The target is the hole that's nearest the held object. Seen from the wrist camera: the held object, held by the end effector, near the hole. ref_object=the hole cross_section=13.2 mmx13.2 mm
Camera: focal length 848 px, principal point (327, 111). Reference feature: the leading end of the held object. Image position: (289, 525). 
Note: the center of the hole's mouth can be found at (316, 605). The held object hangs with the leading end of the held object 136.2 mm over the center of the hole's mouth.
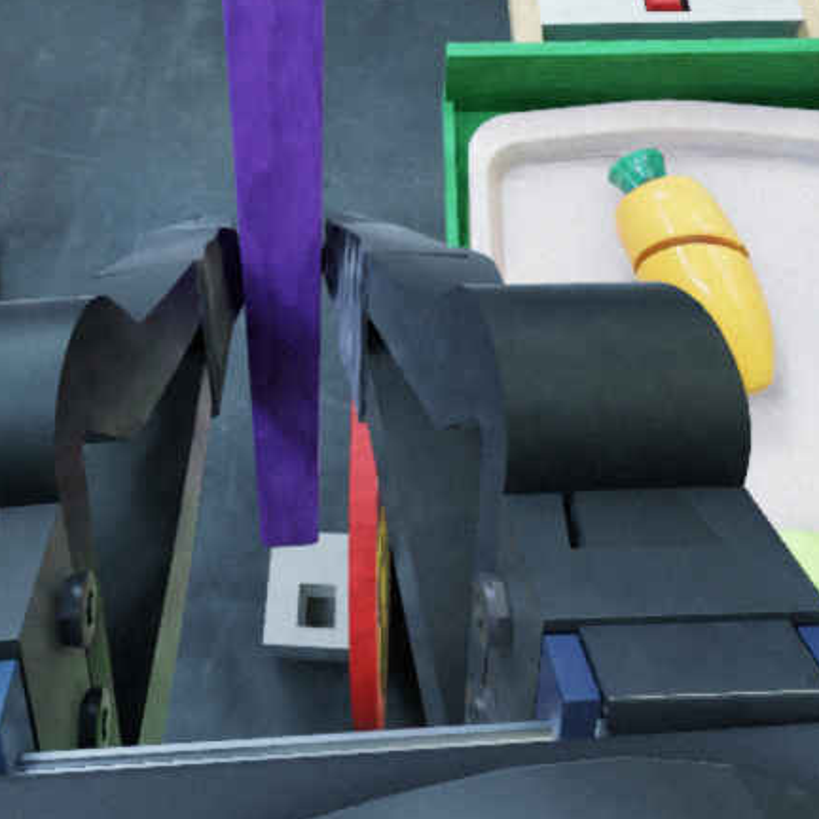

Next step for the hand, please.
Swing the held object's upper end 5° left and 14° down in the image, pivoting on its lower end. Roll it 8° clockwise, as seen from its upper end. Shift the held object 6.8 mm left and 5.5 mm up in the image. Then push it straight in.
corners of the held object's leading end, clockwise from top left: (265, 504), (311, 502), (314, 547), (266, 550)
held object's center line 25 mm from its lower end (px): (287, 462)
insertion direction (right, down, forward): [0.08, 0.62, 0.78]
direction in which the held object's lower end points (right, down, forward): [-0.01, 0.80, 0.60]
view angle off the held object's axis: 27°
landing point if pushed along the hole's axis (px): (336, 623)
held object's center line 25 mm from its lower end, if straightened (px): (274, 494)
